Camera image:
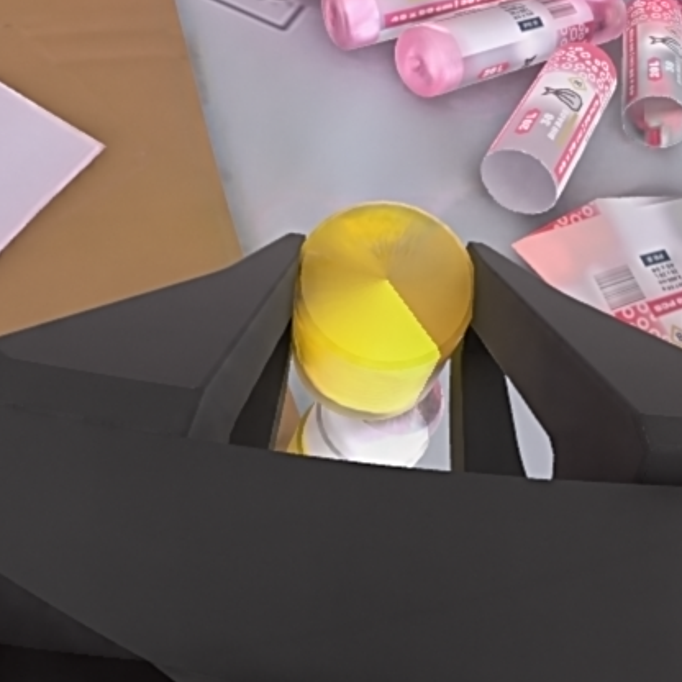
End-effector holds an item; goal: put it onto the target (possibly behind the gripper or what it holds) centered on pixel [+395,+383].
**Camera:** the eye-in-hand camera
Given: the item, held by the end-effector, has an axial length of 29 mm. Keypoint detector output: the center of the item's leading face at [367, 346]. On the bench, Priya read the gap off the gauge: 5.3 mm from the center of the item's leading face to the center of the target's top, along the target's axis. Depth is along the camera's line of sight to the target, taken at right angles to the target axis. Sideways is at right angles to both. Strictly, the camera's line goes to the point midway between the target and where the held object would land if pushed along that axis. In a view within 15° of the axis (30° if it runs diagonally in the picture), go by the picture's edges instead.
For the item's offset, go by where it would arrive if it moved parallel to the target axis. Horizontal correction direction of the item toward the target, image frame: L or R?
R
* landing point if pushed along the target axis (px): [360, 361]
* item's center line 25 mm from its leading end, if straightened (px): [409, 265]
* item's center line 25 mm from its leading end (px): [383, 290]
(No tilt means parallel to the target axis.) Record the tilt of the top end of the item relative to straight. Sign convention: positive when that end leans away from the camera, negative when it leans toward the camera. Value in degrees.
-13°
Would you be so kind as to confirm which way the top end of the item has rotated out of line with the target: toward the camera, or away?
Toward
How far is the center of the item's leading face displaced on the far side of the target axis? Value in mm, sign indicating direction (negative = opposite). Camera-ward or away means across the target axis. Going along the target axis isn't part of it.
0
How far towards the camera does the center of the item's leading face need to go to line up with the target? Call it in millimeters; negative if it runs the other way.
0
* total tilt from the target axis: 14°
